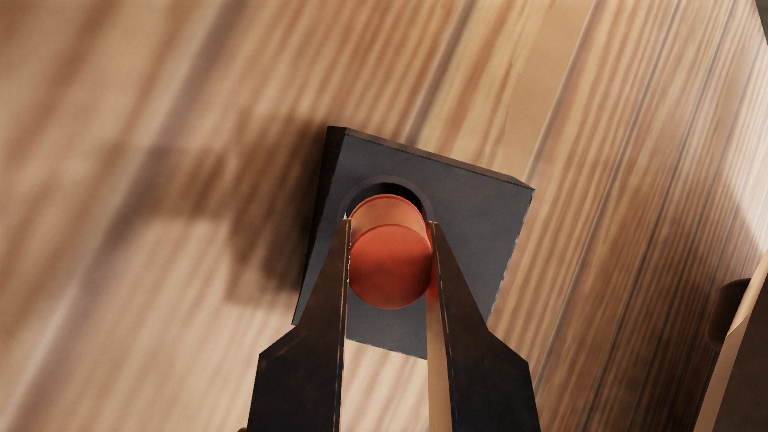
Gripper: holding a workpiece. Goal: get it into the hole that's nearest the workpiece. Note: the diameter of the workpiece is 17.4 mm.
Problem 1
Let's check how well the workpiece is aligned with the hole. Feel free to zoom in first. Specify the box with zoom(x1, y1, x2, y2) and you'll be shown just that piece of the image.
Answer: zoom(310, 130, 460, 280)
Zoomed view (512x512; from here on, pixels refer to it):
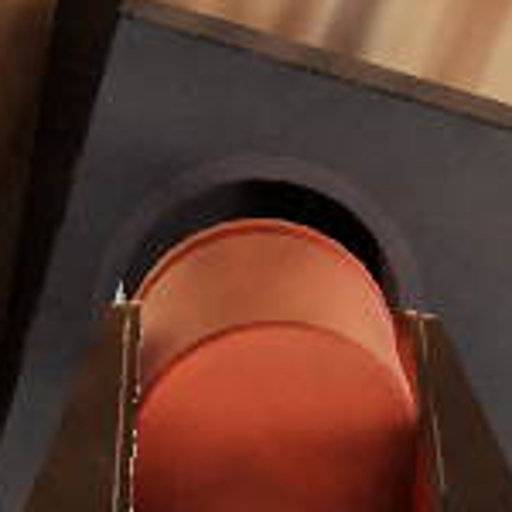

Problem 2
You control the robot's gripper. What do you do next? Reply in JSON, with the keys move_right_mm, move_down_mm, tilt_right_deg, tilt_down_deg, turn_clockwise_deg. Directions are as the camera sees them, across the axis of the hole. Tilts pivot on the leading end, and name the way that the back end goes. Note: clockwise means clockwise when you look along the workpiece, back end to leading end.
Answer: {"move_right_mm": 0.3, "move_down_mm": 0.1, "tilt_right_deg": 0, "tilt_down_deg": -1, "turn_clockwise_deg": 0}

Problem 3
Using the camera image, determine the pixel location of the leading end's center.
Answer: (258, 349)

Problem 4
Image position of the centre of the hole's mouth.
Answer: (258, 320)

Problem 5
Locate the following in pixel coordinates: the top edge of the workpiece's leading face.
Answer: (258, 216)

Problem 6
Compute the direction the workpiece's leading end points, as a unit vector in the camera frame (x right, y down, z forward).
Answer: [-0.03, -0.24, 0.97]

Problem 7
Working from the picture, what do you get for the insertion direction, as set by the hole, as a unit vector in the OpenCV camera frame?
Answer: [-0.03, -0.22, 0.98]

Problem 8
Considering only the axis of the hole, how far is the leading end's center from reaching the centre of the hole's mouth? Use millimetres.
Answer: Can't tell exactly from nearly end-on: about 6 to 20 mm. A side view would help.

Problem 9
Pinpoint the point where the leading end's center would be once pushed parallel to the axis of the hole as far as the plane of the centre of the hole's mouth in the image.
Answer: (254, 319)

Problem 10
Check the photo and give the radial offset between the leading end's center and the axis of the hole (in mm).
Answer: 0.3 mm

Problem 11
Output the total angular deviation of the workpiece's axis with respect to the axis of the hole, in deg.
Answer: 1 deg
